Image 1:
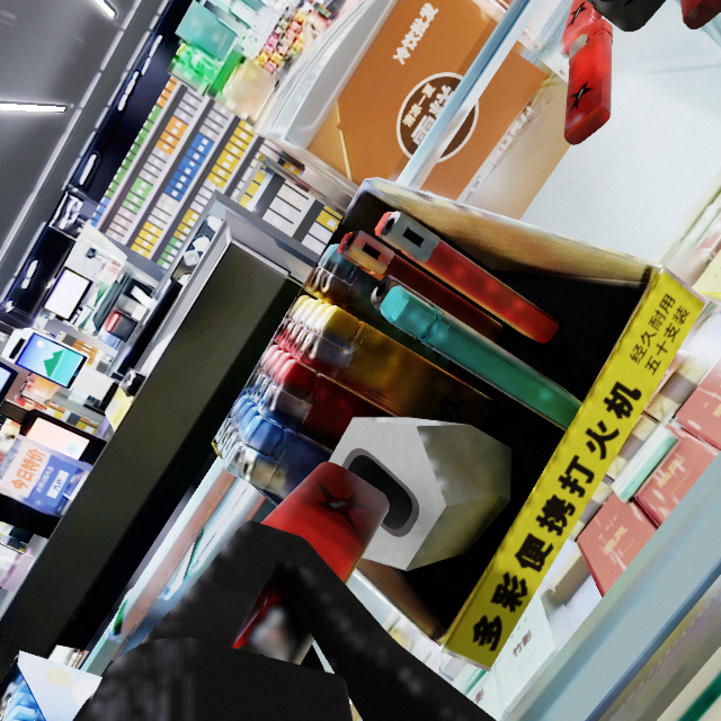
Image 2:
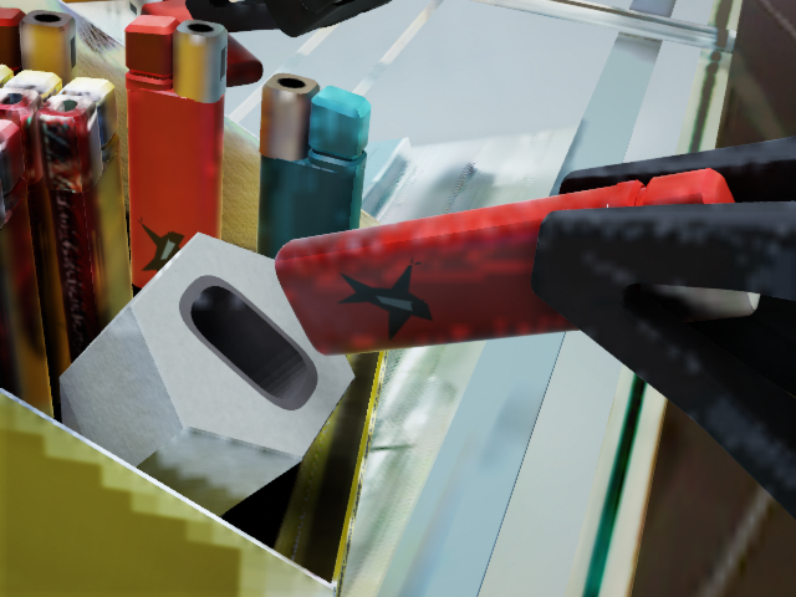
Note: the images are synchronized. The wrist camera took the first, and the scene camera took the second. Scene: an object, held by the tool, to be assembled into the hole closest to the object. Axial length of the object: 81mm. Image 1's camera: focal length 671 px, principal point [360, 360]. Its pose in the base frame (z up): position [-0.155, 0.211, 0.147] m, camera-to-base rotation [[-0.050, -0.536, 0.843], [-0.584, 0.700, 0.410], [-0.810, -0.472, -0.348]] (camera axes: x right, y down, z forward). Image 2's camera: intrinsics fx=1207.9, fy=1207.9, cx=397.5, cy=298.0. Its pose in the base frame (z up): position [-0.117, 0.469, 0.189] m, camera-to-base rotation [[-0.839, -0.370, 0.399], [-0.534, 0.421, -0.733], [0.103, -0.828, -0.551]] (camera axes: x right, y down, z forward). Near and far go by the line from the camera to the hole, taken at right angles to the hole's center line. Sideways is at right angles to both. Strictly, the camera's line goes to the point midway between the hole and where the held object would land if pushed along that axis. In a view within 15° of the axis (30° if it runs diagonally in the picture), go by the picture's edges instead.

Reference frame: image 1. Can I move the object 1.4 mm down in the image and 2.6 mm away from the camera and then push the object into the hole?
Not yet. Tilt the object's back end 18° up in the image and 20° away from the camera, pivoting on its leading end. Then make that move, and guide it straight in.

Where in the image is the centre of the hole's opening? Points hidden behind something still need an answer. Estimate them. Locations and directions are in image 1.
[377, 491]

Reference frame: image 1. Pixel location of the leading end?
[352, 489]

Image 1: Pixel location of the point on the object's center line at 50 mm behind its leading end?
[289, 571]

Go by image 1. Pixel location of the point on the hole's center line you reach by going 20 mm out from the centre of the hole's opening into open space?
[335, 497]

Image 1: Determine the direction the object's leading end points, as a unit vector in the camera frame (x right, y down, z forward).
[0.25, -0.16, 0.95]

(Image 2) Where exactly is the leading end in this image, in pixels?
[303, 300]

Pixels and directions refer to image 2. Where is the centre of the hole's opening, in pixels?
[250, 342]

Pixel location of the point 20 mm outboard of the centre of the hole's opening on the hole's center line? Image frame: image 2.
[306, 294]

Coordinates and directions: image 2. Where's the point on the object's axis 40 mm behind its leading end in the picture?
[498, 273]

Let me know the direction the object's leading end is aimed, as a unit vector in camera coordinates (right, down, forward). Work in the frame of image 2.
[-0.85, 0.11, 0.51]

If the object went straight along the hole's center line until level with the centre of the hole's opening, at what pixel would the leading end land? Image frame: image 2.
[260, 336]

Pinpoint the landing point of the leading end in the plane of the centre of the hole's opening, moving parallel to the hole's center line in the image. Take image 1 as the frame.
[384, 485]
